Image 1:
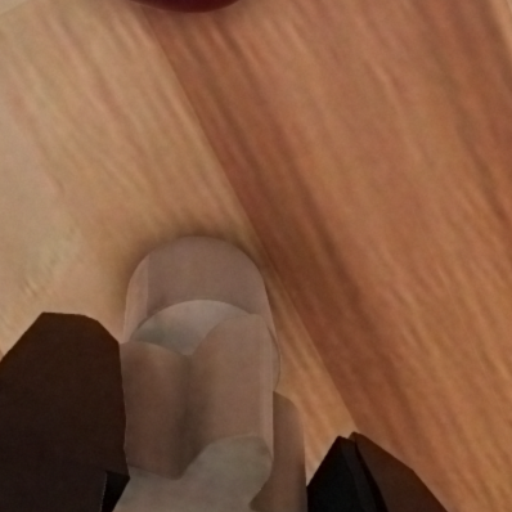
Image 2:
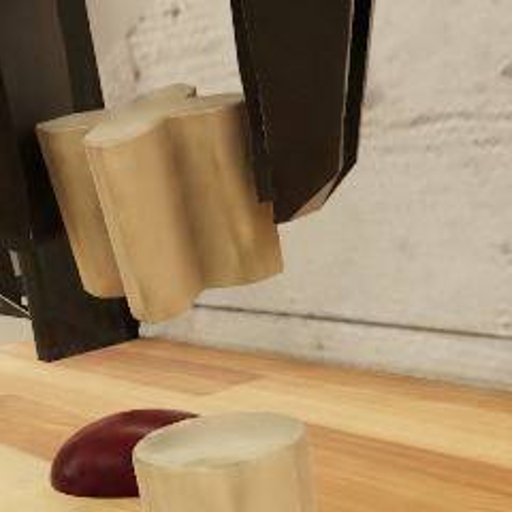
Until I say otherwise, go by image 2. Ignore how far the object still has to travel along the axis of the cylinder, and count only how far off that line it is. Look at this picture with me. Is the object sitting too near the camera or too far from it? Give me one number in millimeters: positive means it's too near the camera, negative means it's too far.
-10 mm
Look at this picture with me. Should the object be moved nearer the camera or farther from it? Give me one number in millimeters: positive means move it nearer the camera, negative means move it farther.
+10 mm
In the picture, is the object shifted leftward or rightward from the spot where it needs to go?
It's shifted leftward.
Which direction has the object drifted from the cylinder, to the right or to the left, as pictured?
It has drifted to the left.
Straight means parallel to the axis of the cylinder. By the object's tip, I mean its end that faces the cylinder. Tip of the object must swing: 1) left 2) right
1
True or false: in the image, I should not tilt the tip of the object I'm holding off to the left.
False
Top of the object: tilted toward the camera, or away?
Toward
